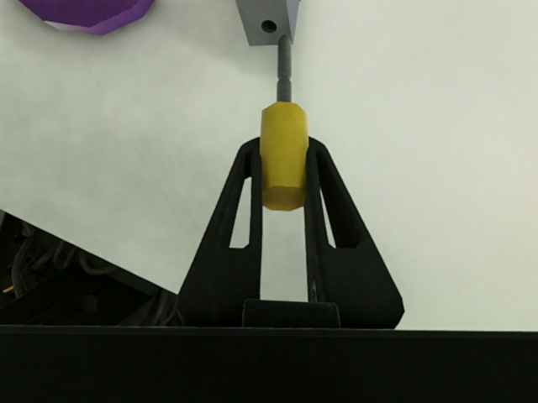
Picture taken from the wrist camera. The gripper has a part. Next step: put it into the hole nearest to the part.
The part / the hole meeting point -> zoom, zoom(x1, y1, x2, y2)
zoom(230, 0, 350, 120)
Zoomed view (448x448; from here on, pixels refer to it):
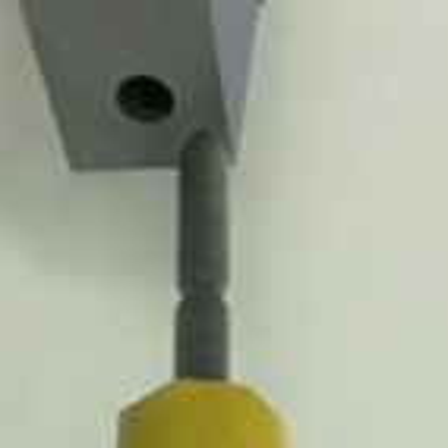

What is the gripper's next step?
Swing the part's tail end 5° left and 11° to the far side, pivoting on its leading end. Shift the part 7.7 mm left and 1.6 mm to the near side. Then slide it straight in.
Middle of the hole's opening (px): [145, 99]
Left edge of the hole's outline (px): [116, 94]
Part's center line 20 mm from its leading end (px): [202, 255]
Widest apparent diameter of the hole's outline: 59 px
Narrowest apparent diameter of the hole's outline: 46 px
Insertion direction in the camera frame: [0.13, -0.94, 0.32]
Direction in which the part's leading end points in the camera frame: [0.03, -0.88, 0.48]
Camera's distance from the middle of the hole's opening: 16.8 cm
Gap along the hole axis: 2.9 mm
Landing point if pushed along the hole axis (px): [206, 122]
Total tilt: 12°
